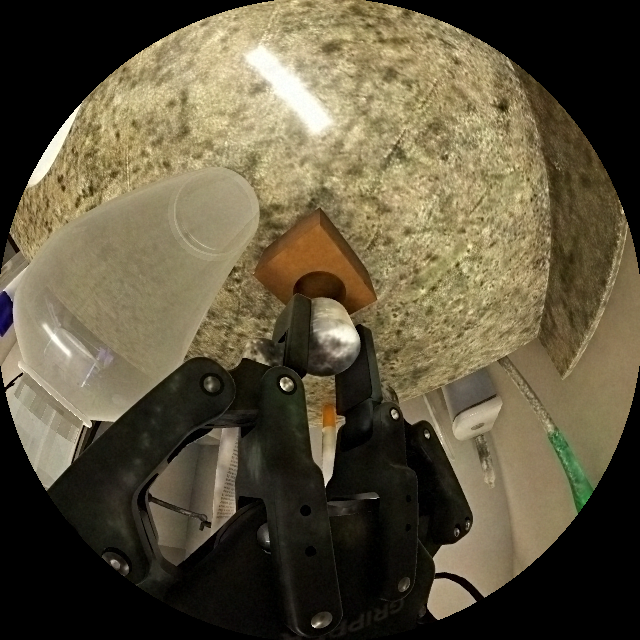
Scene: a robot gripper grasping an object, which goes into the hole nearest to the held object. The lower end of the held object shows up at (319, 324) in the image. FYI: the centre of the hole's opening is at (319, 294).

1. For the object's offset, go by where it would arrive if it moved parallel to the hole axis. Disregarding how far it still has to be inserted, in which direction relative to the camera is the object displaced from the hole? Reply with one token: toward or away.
toward
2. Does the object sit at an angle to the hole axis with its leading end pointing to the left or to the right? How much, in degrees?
8° left
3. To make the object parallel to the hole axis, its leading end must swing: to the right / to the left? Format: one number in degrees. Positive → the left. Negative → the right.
-8
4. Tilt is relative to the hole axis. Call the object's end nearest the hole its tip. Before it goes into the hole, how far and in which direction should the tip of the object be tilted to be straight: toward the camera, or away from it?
13° toward the camera
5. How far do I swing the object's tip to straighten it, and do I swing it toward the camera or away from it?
13°, toward the camera
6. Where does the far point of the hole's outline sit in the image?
(319, 314)
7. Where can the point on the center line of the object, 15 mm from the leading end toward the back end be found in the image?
(324, 343)
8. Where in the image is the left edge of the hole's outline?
(292, 294)
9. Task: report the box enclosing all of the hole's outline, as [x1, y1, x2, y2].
[292, 271, 346, 314]
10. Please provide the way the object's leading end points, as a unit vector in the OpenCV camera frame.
[-0.14, -0.50, 0.85]
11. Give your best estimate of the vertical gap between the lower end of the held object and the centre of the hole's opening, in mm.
30
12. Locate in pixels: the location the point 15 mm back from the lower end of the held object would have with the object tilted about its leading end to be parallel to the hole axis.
(319, 349)
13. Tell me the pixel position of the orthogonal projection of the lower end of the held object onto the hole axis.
(319, 330)
